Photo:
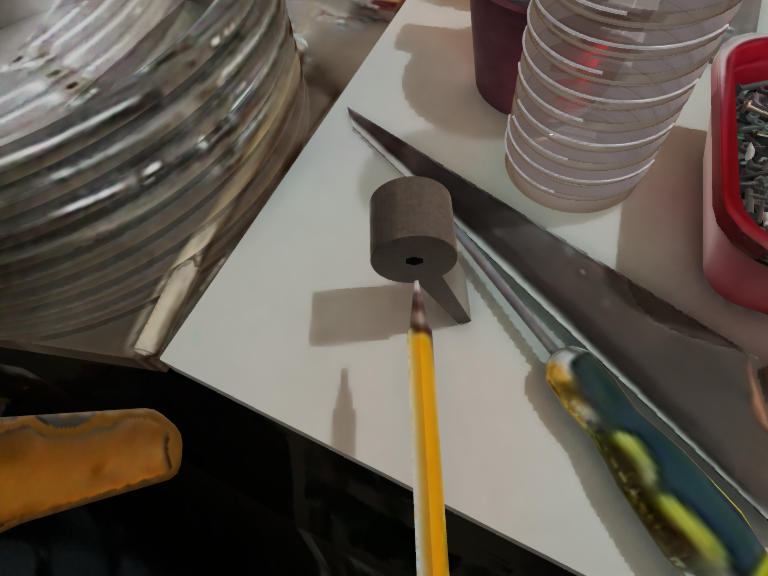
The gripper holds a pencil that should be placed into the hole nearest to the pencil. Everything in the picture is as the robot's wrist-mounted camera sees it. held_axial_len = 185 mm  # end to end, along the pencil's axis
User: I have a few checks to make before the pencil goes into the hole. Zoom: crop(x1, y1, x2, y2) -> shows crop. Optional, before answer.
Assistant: crop(370, 220, 530, 380)
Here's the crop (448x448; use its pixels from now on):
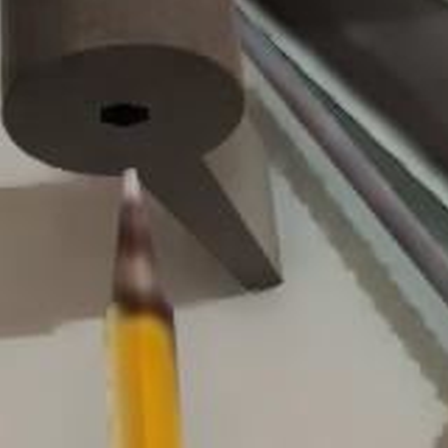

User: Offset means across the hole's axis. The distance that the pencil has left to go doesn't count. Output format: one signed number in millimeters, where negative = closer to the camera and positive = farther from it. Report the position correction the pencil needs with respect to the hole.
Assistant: 6

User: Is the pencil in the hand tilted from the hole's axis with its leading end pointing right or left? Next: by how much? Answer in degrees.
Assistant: 0.7° right

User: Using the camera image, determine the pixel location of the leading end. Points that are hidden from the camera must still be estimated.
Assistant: (130, 171)

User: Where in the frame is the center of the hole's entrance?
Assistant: (123, 115)

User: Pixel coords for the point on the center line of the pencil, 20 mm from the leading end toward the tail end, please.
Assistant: (136, 290)

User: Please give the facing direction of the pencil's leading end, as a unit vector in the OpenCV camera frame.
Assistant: [-0.02, -0.87, 0.50]

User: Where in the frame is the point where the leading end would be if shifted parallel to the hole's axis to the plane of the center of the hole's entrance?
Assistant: (124, 94)

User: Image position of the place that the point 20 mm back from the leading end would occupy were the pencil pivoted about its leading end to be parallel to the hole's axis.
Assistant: (138, 290)

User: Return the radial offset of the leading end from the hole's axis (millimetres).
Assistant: 6
